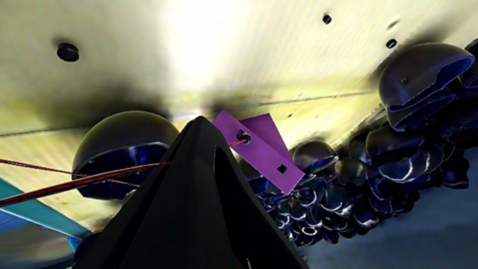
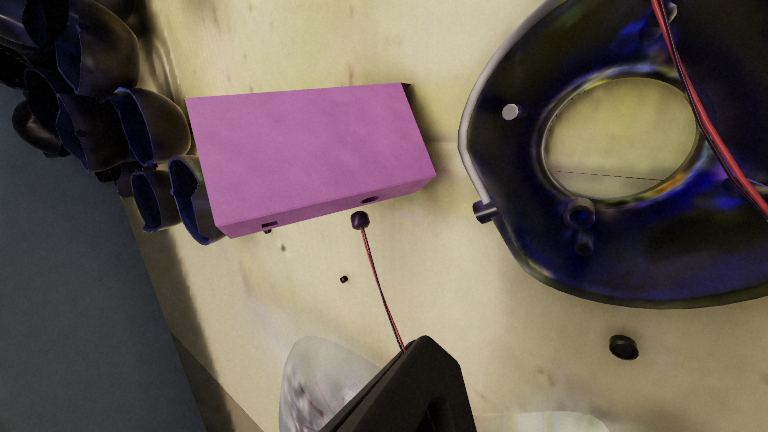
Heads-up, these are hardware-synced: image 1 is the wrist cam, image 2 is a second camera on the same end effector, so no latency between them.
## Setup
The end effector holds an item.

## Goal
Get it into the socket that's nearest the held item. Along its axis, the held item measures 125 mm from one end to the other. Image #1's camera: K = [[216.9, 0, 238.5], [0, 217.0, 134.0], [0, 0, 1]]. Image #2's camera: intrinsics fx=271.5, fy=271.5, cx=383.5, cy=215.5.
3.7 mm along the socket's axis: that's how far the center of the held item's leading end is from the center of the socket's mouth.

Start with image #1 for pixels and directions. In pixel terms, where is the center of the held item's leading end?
(247, 138)
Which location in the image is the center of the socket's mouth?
(240, 135)
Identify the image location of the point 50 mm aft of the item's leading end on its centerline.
(218, 146)
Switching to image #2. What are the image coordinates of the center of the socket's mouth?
(370, 199)
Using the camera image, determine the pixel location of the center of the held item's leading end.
(358, 213)
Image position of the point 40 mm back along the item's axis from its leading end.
(396, 331)
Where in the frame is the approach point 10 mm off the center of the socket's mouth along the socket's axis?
(379, 226)
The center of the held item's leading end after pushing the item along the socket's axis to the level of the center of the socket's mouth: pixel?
(355, 204)
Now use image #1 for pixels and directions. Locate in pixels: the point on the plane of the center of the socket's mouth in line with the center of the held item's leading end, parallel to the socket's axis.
(248, 139)
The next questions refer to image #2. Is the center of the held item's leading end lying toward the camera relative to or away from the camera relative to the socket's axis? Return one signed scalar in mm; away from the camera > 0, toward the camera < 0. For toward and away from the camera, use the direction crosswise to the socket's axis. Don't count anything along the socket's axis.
-0.8
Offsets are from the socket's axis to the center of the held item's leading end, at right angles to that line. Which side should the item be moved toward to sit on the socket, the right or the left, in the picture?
right
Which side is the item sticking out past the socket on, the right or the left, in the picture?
left
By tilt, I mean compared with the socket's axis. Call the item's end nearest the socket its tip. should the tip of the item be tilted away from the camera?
no
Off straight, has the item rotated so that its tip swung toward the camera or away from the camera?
Away from the camera
